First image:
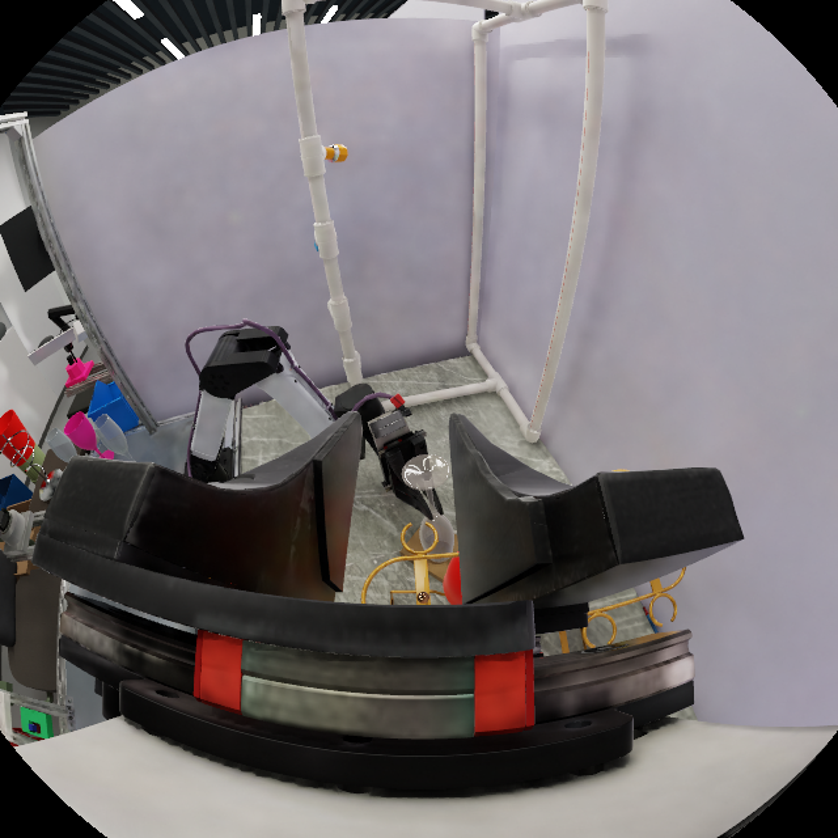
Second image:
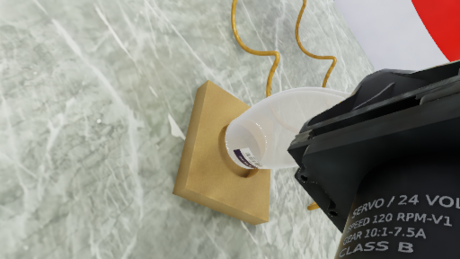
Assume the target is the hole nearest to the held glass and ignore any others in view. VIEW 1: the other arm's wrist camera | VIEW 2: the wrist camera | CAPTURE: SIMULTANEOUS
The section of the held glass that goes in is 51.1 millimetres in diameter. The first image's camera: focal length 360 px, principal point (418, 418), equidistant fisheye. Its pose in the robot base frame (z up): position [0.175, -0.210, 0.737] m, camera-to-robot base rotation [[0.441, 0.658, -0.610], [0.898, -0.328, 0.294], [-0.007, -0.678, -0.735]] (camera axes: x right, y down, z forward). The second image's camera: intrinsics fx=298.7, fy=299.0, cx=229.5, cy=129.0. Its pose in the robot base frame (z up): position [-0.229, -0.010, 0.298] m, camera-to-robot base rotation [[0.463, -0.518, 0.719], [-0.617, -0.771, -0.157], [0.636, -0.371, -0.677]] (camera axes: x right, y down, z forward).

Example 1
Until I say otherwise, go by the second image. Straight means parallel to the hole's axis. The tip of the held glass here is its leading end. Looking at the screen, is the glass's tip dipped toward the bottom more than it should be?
No
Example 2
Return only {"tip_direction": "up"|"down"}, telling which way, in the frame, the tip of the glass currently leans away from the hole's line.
{"tip_direction": "up"}
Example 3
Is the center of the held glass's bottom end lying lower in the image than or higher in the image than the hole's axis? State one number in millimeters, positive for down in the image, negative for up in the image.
-3.5
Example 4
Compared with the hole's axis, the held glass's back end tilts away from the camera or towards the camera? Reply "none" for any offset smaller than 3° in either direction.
Towards
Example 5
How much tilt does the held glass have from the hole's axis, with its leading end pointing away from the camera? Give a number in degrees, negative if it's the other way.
10
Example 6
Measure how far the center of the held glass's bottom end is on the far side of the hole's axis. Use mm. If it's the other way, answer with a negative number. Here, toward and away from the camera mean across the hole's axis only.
3.6
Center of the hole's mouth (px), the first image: (437, 551)
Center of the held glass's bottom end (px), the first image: (439, 551)
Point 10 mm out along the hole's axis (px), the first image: (437, 549)
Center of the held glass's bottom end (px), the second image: (246, 142)
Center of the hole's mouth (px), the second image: (240, 149)
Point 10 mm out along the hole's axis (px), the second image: (247, 146)
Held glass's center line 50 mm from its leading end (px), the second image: (284, 129)
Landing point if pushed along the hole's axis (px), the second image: (241, 145)
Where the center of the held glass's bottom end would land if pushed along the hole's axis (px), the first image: (439, 552)
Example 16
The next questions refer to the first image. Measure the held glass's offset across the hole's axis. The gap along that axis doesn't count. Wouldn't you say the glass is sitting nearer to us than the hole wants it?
Yes
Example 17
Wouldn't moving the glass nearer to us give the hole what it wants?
No
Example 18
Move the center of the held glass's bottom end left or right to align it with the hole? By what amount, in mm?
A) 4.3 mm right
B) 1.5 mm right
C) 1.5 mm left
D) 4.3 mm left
D
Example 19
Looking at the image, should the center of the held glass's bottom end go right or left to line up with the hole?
Left
